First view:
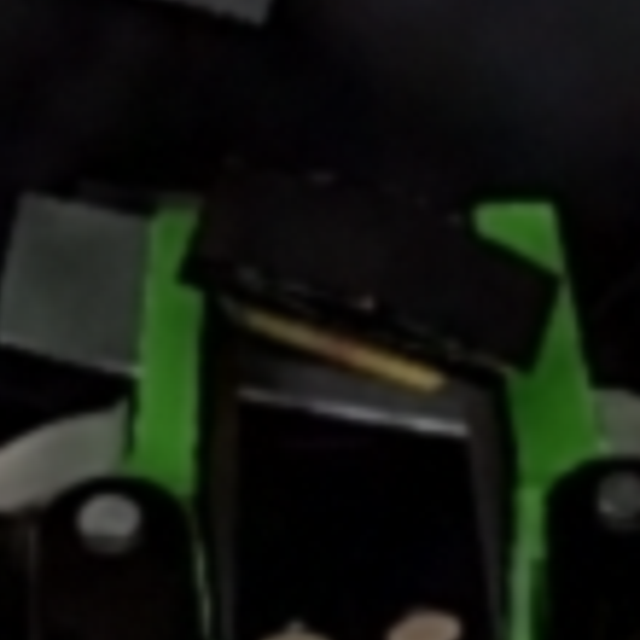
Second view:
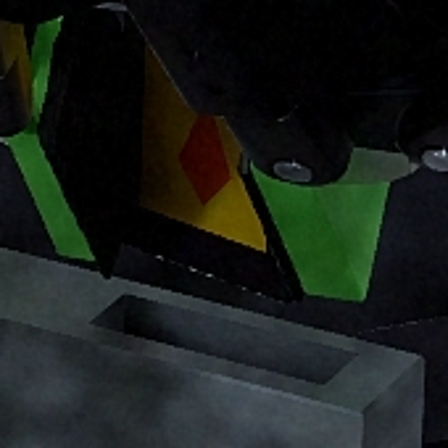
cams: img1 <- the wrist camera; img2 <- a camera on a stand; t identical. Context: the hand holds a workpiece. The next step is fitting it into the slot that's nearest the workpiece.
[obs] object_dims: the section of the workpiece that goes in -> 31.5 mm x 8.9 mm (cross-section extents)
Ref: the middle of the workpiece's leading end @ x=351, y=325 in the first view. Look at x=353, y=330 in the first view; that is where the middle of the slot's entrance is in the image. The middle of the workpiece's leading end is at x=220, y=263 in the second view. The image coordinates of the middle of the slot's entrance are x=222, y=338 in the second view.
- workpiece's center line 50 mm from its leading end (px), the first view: x=375, y=272
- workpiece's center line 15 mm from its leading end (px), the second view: x=225, y=150
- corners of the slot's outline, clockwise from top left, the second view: x=87, y=323, x=124, y=293, x=359, y=353, x=324, y=385
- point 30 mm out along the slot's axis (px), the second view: x=229, y=115
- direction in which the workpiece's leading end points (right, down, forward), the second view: [-0.03, 0.87, 0.48]
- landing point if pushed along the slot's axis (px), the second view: x=218, y=338
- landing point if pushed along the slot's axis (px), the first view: x=348, y=332

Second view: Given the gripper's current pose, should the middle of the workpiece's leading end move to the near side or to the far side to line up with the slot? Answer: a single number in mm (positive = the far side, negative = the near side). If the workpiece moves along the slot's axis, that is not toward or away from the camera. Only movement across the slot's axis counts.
0

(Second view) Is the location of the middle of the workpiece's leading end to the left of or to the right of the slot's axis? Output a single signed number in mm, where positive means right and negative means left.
-1

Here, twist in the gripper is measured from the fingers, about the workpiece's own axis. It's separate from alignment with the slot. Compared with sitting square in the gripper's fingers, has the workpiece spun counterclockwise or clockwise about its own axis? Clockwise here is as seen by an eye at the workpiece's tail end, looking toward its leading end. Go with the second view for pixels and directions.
clockwise

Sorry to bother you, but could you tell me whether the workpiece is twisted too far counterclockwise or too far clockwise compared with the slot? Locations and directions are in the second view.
Clockwise

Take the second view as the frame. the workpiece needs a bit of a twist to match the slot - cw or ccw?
ccw
